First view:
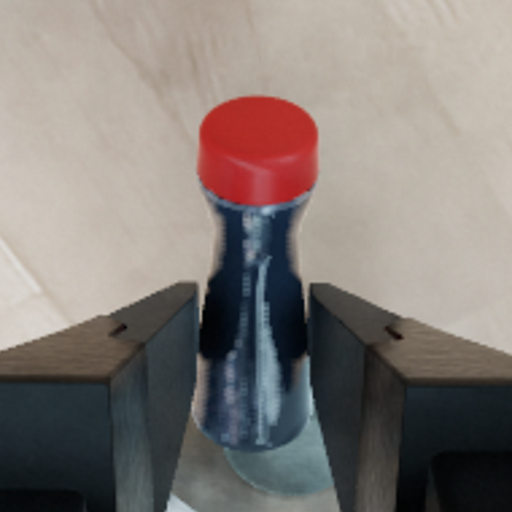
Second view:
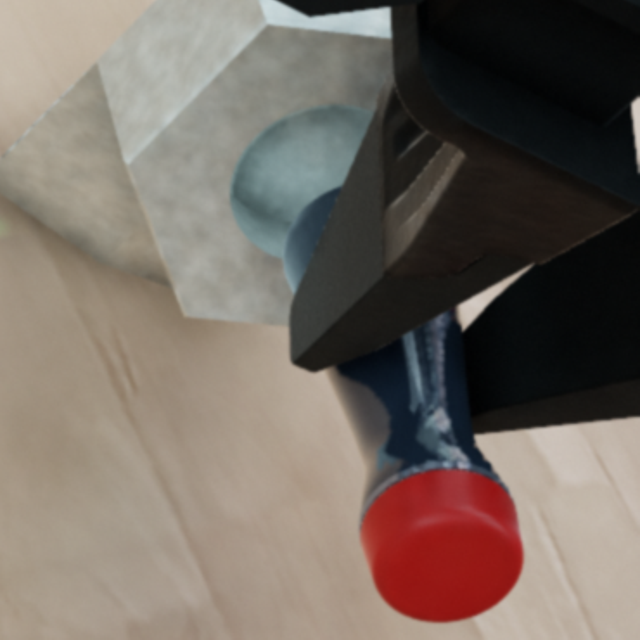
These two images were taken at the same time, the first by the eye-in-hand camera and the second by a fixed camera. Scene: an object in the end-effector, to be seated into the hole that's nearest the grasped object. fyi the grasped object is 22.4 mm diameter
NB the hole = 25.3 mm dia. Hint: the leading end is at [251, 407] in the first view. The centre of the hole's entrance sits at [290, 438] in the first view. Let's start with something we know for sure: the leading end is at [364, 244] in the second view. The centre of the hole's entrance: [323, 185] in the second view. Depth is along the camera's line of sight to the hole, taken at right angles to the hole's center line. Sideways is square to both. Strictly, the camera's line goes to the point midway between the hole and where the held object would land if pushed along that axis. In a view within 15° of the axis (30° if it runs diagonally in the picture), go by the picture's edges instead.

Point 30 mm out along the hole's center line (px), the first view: [295, 333]
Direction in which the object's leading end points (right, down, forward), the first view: [-0.02, 0.72, 0.69]
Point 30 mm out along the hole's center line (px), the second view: [371, 314]
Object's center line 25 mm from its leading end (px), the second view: [395, 364]
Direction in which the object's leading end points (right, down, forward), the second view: [-0.05, -0.58, 0.81]
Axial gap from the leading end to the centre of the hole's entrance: 6 mm
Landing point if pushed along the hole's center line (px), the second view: [355, 220]
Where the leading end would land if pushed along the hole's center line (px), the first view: [251, 426]
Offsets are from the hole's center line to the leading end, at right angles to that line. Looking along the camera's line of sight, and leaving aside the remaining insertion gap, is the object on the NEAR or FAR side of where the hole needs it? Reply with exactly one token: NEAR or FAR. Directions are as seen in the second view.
FAR
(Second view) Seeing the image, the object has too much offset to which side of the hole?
The right
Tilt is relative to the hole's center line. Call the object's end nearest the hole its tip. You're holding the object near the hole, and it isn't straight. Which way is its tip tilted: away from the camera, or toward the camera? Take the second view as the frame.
toward
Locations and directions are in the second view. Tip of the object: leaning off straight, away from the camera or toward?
Toward
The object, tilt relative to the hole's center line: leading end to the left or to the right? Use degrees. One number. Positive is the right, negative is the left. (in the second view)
4
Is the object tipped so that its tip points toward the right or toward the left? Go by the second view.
Its tip points toward the right.
